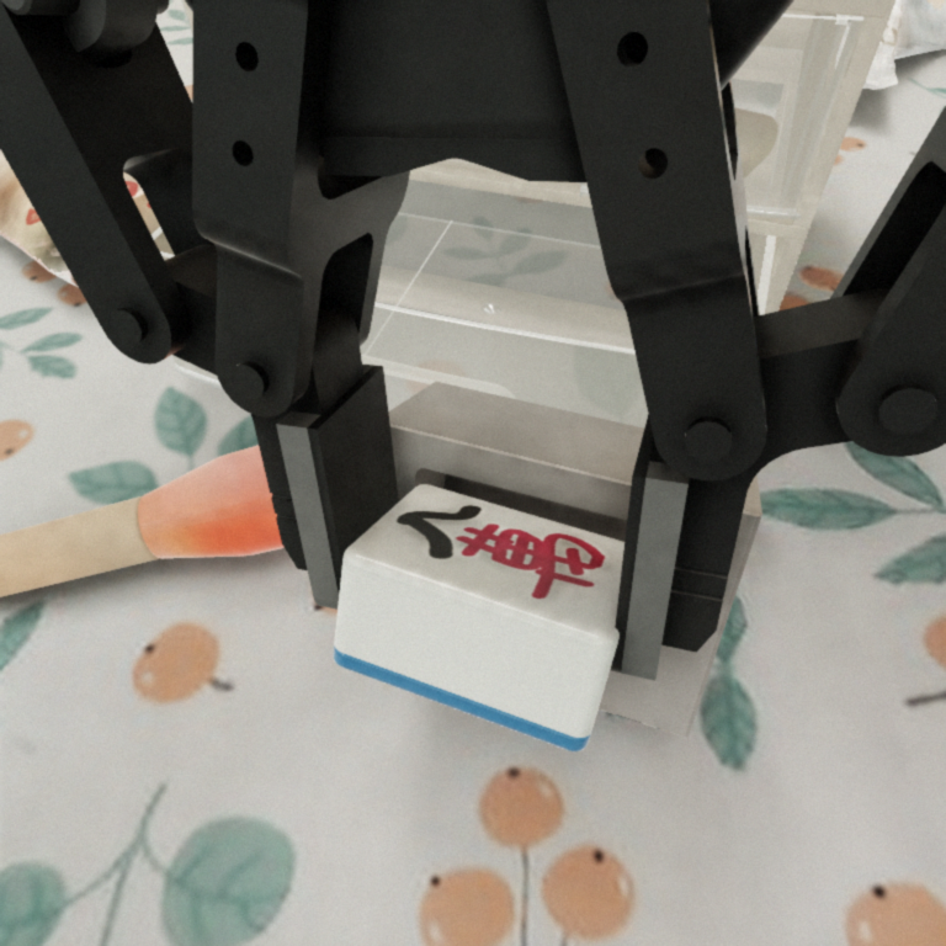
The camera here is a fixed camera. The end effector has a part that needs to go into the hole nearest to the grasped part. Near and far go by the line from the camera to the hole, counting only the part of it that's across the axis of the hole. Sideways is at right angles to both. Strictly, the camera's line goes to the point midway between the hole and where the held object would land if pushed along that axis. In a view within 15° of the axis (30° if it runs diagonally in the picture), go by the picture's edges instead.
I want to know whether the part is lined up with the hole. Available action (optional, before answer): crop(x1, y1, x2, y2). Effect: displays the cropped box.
crop(270, 300, 740, 770)
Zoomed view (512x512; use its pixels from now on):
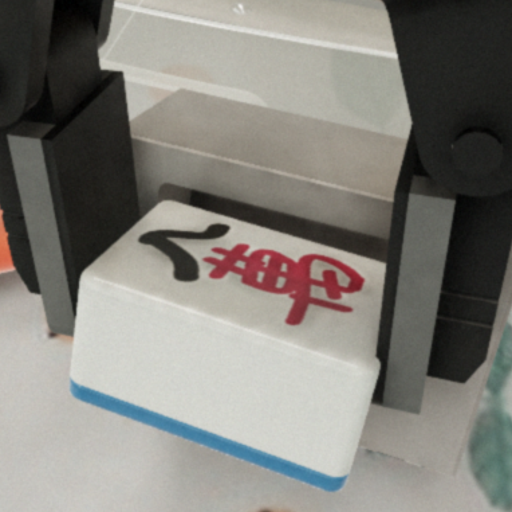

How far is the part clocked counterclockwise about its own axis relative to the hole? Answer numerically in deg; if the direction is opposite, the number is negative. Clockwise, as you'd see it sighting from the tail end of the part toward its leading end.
-1

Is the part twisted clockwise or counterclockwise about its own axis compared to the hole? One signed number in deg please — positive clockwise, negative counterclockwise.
1

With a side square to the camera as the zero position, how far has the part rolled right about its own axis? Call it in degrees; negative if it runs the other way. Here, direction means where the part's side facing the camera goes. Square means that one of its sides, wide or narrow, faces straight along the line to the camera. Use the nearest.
-16

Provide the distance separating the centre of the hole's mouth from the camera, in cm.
13.6 cm

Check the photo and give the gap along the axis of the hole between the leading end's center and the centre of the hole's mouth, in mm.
2.0 mm

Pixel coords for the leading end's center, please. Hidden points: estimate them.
(267, 283)

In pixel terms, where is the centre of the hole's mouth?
(269, 269)

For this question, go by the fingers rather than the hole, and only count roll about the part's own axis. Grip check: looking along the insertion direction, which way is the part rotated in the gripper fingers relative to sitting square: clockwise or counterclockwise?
Clockwise

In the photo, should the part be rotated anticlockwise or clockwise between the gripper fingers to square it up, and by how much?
It should be rotated 7° anticlockwise between the fingers.

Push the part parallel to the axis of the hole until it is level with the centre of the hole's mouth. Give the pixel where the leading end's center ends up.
(270, 278)

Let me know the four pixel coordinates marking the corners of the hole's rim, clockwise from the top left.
(159, 180), (409, 245), (379, 359), (147, 291)

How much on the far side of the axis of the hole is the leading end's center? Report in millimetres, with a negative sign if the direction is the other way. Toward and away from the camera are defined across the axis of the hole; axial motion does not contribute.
1.3

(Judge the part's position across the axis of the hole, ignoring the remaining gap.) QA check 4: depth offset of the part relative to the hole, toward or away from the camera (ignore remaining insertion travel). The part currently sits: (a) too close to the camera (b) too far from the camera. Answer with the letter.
b

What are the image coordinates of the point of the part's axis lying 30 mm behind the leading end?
(212, 377)

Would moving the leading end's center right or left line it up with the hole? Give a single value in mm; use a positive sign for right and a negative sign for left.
-1.0

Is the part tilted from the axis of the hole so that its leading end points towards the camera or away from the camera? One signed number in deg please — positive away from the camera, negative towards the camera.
1

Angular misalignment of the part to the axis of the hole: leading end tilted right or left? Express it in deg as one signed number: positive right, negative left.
1

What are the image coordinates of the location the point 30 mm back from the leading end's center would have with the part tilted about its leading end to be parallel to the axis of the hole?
(213, 380)
